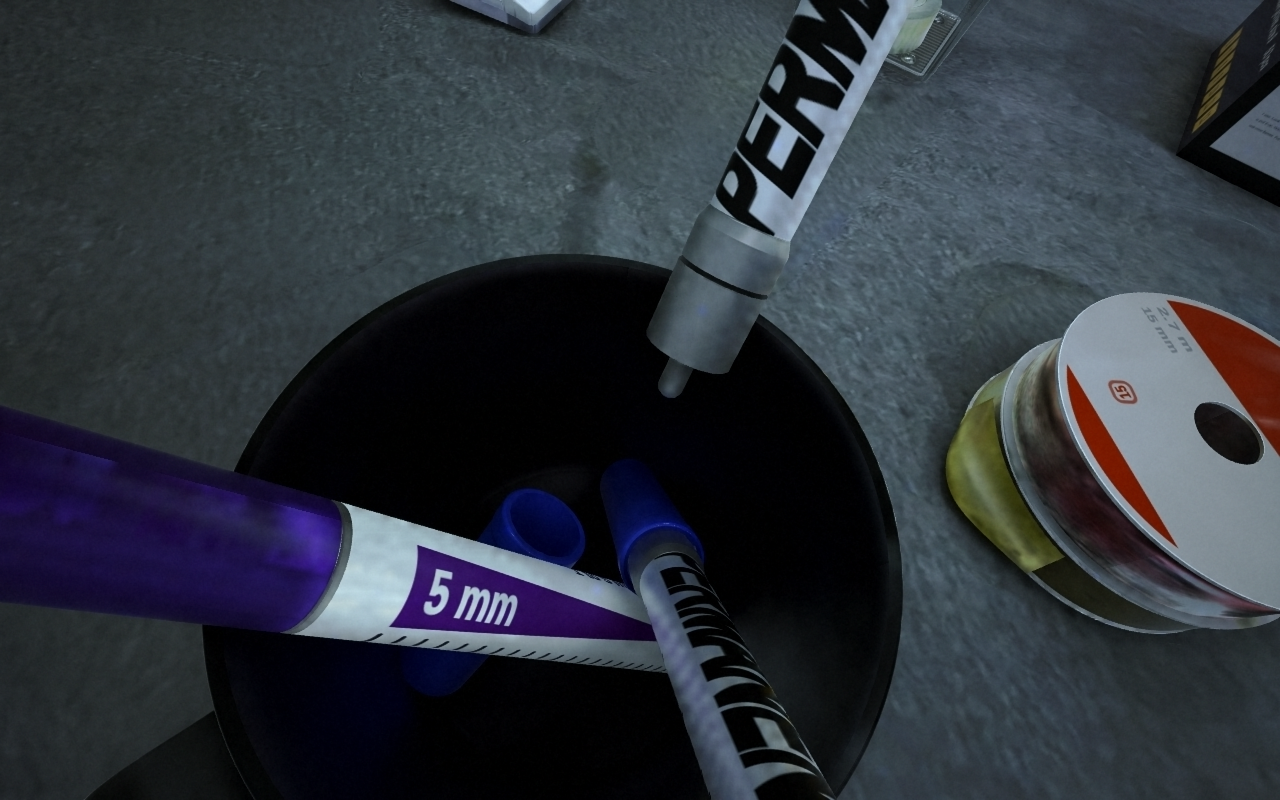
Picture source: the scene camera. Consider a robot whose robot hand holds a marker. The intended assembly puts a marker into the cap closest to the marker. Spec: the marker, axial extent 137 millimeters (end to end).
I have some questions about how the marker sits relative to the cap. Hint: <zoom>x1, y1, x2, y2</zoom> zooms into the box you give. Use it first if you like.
<zoom>200, 0, 880, 680</zoom>
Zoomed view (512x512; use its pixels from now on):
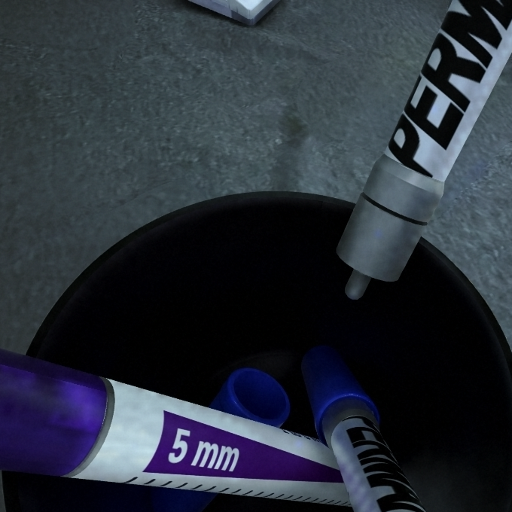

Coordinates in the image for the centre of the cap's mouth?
(260, 394)

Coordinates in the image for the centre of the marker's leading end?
(350, 298)

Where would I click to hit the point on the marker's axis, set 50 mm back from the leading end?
(488, 14)

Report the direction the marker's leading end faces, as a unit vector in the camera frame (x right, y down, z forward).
[-0.38, 0.83, 0.42]

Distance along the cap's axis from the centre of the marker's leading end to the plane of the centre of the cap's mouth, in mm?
35.5 mm

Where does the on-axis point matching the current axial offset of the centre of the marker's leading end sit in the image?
(349, 284)

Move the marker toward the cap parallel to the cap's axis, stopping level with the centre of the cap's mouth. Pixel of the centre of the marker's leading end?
(257, 410)

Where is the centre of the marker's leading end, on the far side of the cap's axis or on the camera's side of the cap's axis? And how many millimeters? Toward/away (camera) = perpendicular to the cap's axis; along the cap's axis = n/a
camera's side, 5.0 mm

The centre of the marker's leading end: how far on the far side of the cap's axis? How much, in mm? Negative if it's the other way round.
-5.0

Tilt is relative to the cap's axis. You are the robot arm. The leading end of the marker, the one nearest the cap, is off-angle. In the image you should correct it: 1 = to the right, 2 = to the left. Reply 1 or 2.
2

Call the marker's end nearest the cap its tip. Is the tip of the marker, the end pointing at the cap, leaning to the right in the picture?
Yes
